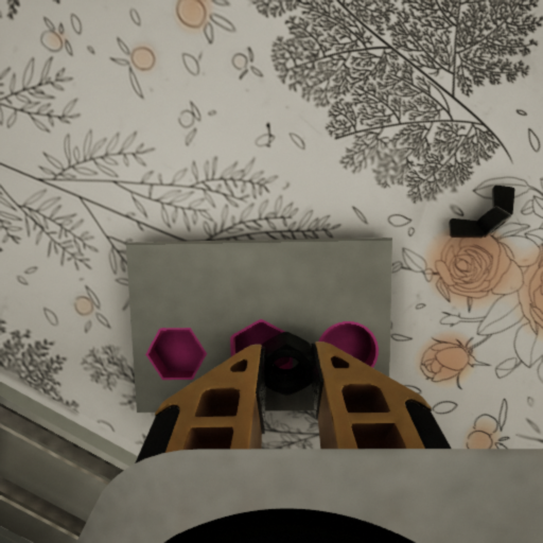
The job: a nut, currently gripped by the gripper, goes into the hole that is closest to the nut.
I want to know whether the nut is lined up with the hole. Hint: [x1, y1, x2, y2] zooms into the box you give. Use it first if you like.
[140, 270, 350, 480]
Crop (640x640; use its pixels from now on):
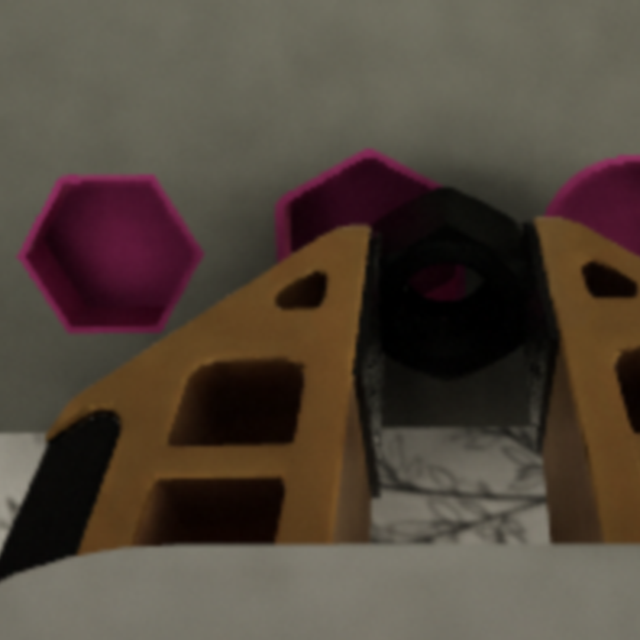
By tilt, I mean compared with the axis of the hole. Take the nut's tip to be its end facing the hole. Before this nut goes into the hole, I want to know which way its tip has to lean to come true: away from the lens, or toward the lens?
Away from the lens
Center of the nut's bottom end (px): [444, 258]
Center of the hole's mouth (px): [370, 251]
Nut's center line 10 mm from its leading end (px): [447, 306]
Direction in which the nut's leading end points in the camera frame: [0.01, -0.30, 0.95]
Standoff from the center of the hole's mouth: 3.3 mm
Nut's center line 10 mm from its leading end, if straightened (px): [447, 290]
